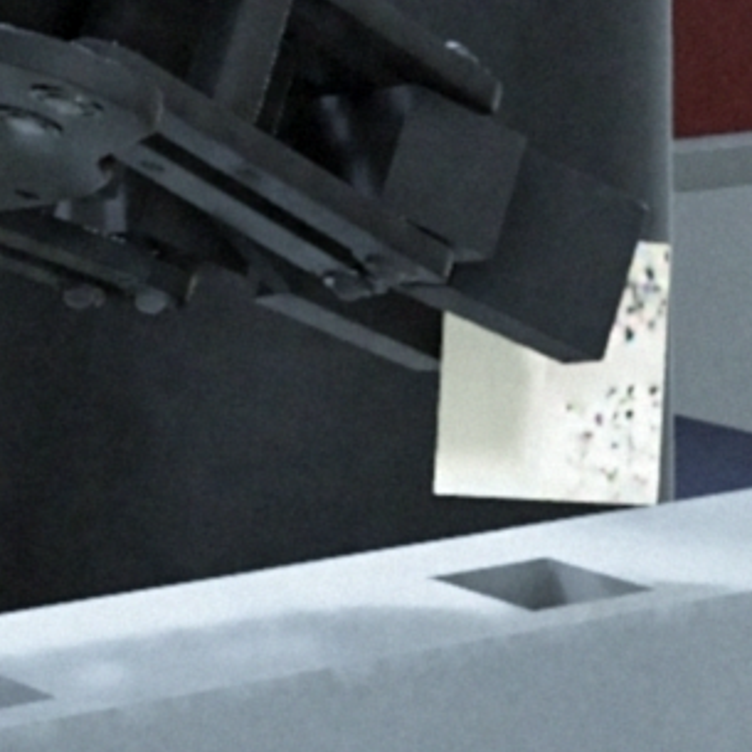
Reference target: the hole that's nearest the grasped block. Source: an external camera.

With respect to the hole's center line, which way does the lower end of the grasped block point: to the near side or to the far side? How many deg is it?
12.3° to the near side
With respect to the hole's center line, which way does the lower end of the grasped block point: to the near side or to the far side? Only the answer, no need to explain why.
near side
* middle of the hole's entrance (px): (540, 583)
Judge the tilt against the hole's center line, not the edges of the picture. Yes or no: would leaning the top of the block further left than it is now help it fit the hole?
yes
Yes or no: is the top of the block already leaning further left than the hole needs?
no
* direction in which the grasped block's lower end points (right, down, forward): [-0.06, 1.00, 0.03]
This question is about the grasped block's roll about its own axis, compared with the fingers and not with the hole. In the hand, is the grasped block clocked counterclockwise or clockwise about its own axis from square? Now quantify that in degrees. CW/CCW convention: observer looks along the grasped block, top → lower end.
3.0° counterclockwise
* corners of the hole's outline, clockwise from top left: (424, 577), (546, 556), (657, 589), (534, 611)
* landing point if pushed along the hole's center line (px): (546, 587)
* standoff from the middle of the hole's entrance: 9 mm
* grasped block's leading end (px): (545, 498)
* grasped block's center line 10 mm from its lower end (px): (550, 391)
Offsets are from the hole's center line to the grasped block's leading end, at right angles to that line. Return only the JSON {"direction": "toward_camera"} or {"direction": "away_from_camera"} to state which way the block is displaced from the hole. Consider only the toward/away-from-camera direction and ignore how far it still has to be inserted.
{"direction": "toward_camera"}
